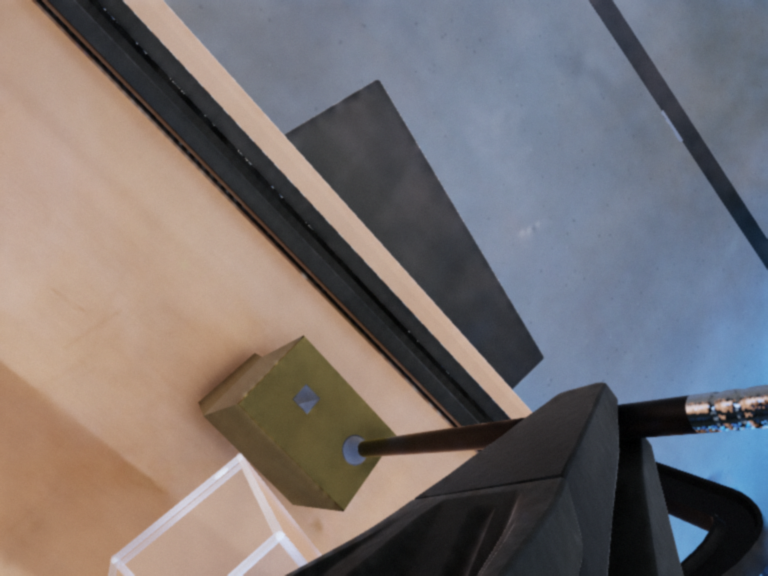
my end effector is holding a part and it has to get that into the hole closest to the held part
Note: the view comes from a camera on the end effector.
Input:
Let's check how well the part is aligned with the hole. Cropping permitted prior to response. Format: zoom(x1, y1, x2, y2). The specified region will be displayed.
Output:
zoom(310, 400, 410, 500)
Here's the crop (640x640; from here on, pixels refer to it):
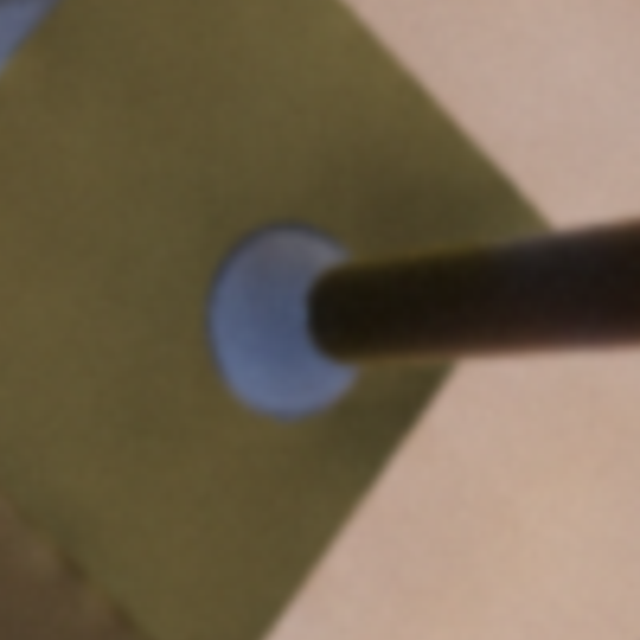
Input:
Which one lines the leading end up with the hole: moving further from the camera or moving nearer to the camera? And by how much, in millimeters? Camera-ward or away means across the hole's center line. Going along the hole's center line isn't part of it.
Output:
further, 2 mm
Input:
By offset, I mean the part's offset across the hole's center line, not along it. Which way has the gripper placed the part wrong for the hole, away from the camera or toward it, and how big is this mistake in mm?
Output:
Toward the camera, 2 mm.
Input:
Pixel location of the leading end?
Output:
(336, 315)
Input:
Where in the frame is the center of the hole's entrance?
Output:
(289, 320)
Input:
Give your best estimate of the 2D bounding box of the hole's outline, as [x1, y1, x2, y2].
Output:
[212, 230, 364, 411]
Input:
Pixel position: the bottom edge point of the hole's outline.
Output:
(294, 411)
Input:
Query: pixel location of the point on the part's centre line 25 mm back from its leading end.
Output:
(627, 284)
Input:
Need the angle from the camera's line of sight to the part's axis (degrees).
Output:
30°
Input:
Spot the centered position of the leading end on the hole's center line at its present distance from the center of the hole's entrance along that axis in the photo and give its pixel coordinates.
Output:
(366, 315)
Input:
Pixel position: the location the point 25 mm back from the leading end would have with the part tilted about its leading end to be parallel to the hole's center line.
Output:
(623, 295)
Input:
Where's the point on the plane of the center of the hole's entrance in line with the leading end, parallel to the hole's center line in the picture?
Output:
(260, 320)
